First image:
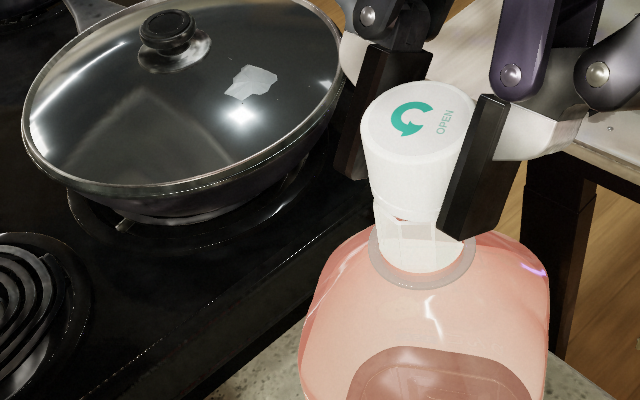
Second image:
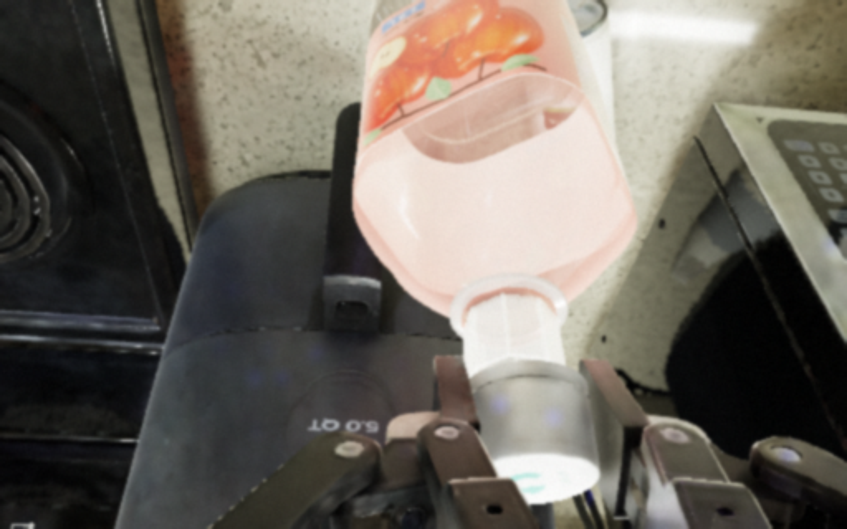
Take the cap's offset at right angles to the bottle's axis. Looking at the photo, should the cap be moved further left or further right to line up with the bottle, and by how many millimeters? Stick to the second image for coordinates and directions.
Further left, 1.6 mm
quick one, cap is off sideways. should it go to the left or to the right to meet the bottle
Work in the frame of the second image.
to the left
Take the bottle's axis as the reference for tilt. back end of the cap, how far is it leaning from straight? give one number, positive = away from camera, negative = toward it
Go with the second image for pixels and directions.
+4°
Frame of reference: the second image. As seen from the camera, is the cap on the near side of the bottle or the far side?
near
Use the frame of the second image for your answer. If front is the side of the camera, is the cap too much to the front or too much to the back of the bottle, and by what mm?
Too much to the front, 2.5 mm.
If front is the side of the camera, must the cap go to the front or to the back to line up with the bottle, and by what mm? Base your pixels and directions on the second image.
To the back, 2.5 mm.
